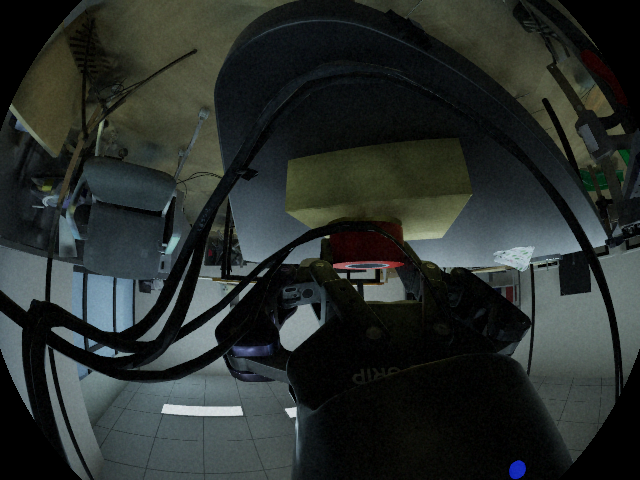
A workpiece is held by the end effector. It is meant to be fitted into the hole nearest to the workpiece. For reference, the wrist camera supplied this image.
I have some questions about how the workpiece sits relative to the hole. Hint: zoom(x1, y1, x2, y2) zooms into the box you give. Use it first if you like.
zoom(290, 160, 440, 310)
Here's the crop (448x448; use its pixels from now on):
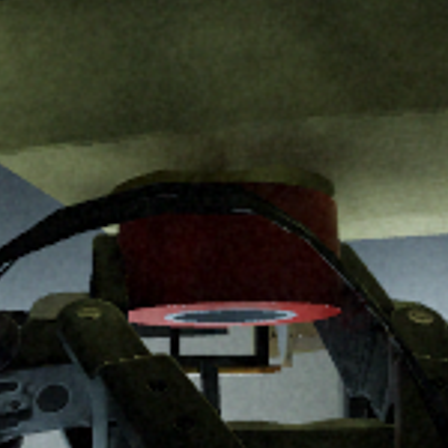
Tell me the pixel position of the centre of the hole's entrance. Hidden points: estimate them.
(221, 198)
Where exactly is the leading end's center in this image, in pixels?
(227, 212)
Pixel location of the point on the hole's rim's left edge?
(109, 203)
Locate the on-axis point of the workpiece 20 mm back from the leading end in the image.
(229, 297)
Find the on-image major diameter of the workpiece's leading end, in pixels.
219 px
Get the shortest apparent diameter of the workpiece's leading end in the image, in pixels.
56 px
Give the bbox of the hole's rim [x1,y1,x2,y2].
[107, 162, 335, 224]
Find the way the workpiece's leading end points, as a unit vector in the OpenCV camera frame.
[0.01, -0.98, 0.21]
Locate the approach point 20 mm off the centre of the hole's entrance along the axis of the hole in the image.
(224, 284)
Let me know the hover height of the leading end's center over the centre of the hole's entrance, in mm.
2.7 mm
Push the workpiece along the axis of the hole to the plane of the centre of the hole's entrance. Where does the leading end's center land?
(227, 201)
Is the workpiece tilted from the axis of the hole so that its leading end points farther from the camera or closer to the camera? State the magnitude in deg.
Farther, 1°
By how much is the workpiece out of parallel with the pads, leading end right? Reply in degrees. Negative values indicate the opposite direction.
-1
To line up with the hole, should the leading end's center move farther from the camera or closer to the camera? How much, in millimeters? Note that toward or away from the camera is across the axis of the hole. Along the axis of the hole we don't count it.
Can't tell exactly from this view: probably between 8.0 mm closer and 4.0 mm farther. I'd look again from closer, or from another side.
